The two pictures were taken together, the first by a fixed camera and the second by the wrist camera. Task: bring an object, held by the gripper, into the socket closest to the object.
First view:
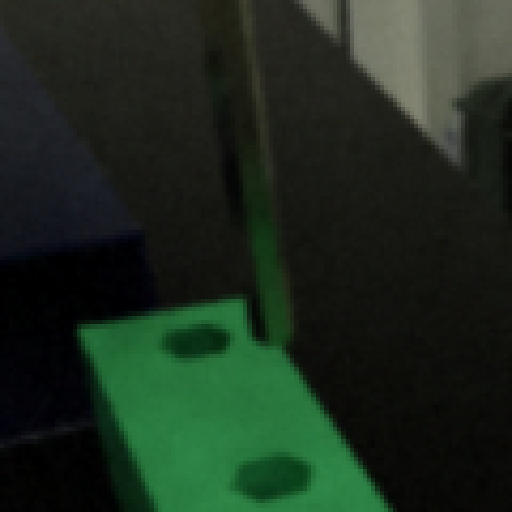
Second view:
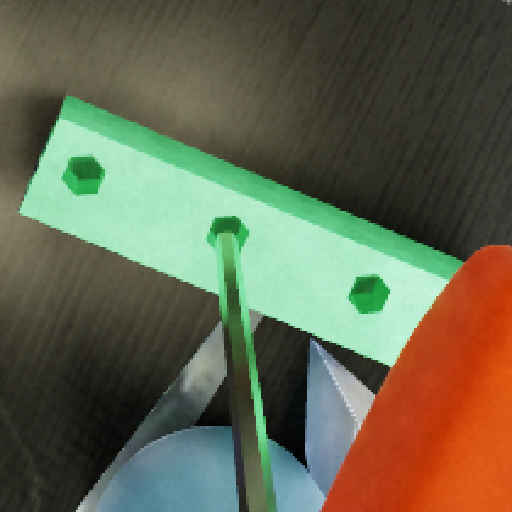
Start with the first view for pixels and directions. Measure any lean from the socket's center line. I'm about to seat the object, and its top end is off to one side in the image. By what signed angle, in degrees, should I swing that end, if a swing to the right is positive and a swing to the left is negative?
-2°
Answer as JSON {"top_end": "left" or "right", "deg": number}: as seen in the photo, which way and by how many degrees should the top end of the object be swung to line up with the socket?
{"top_end": "left", "deg": 2}
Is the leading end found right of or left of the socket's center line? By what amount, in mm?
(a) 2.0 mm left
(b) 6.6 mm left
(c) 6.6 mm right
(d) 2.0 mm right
d
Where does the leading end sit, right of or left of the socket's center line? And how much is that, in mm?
Right, 2.0 mm
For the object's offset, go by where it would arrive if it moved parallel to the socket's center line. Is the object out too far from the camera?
Yes
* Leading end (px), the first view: (273, 340)
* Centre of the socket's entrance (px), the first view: (272, 477)
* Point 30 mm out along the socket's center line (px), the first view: (235, 216)
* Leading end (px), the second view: (226, 241)
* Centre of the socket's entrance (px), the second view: (227, 235)
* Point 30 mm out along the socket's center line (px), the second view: (235, 281)
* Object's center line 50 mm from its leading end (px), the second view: (243, 321)
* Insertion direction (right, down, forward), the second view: [-0.05, -0.09, 0.99]
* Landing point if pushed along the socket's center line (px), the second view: (222, 220)
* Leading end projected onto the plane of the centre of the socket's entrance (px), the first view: (289, 460)
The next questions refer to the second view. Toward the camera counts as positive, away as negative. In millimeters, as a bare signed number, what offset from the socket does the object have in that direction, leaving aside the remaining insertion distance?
3.4
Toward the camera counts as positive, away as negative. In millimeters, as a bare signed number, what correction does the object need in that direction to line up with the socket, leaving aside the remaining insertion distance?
-3.4
